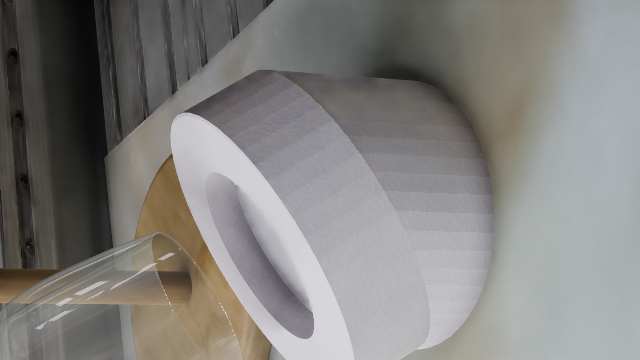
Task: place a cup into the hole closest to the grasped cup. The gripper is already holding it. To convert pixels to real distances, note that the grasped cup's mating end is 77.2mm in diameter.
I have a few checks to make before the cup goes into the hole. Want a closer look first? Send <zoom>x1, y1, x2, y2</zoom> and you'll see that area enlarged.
<zoom>30, 40, 350, 360</zoom>
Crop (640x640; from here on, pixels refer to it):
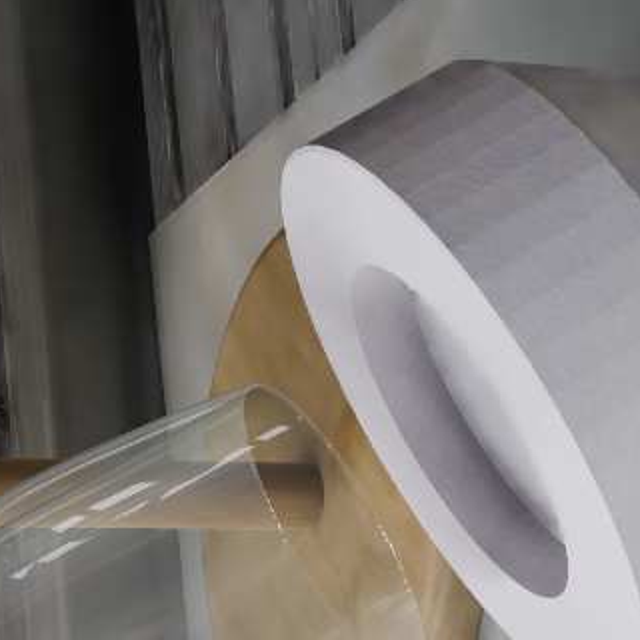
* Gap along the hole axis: 31.5 mm
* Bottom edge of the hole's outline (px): x=556, y=597
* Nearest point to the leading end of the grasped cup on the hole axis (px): x=334, y=507
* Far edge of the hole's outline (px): x=415, y=458
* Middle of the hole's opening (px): x=457, y=432
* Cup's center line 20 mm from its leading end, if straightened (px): x=255, y=581
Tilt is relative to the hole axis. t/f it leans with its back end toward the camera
true
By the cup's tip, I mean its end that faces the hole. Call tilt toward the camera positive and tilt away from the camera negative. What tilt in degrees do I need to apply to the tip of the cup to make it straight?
+2°
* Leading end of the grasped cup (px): x=333, y=533
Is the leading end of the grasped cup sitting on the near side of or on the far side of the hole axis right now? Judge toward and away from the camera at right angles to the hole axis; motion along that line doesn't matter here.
Far side
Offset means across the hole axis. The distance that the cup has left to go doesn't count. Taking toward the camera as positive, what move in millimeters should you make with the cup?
12.4 mm
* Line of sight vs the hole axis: 74°
